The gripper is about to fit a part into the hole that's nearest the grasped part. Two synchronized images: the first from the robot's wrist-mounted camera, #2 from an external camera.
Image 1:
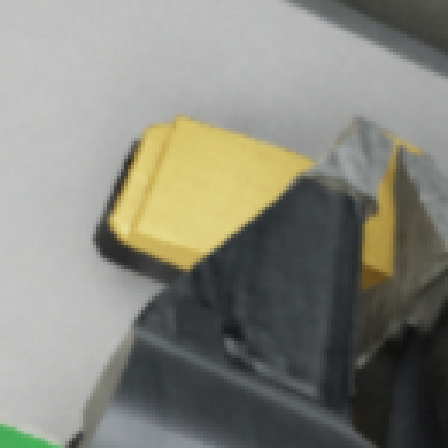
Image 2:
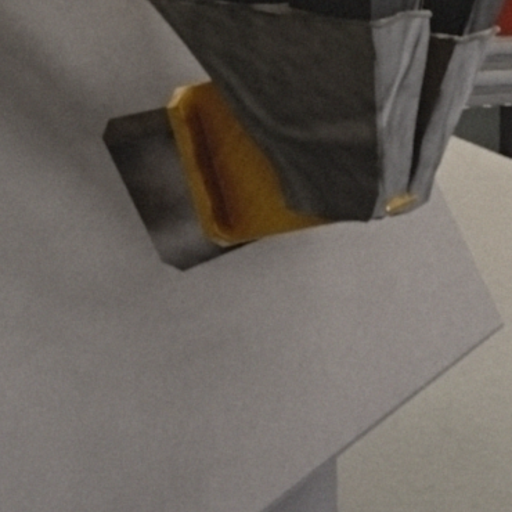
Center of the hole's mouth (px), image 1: [226, 237]
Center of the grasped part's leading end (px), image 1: [240, 227]
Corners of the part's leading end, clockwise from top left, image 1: [148, 120], [363, 219], [332, 334], [102, 235]
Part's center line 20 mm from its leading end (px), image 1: [300, 170]
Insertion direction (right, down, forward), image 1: [-0.29, 0.18, 0.94]
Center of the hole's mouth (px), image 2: [225, 170]
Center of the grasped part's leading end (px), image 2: [275, 145]
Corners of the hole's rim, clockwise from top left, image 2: [94, 121], [271, 83], [331, 209], [169, 277]
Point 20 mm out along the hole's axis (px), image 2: [350, 102]
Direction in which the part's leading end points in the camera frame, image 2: [-0.87, 0.17, 0.47]
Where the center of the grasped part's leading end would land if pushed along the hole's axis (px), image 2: [226, 171]
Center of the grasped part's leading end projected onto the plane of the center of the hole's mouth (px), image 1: [225, 236]
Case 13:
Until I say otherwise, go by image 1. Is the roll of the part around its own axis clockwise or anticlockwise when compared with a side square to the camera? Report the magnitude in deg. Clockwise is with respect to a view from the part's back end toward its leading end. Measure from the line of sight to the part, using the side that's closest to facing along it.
Anticlockwise, 25°
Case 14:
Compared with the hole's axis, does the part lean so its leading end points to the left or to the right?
Left
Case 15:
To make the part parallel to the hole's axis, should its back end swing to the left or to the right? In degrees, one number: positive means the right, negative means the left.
-6
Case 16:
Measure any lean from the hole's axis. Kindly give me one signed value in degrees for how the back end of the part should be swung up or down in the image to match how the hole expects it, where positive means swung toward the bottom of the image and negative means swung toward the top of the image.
+10°
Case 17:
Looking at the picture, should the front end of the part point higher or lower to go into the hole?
higher
